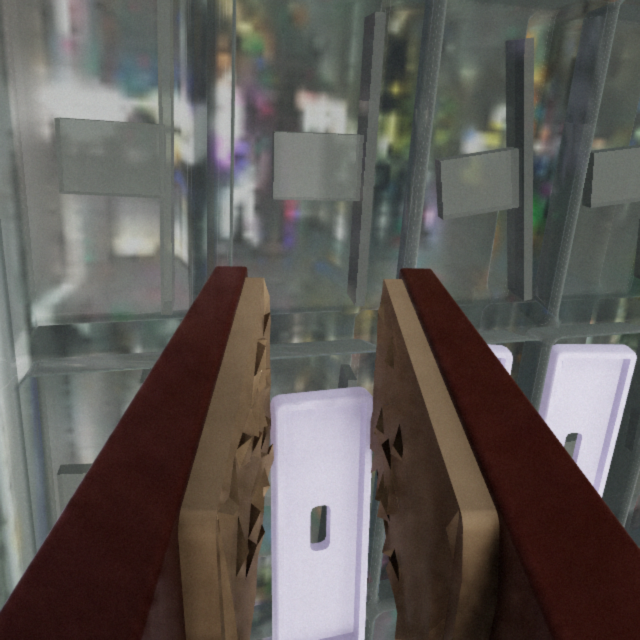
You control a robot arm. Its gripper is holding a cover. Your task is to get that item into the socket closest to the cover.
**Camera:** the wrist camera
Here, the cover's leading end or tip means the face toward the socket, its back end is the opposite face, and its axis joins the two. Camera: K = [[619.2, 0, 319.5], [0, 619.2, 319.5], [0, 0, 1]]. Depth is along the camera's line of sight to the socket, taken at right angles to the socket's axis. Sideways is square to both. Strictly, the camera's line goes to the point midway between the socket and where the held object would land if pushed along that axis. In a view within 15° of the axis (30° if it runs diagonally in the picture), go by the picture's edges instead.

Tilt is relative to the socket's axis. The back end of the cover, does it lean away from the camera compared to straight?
No
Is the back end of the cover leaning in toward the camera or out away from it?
toward
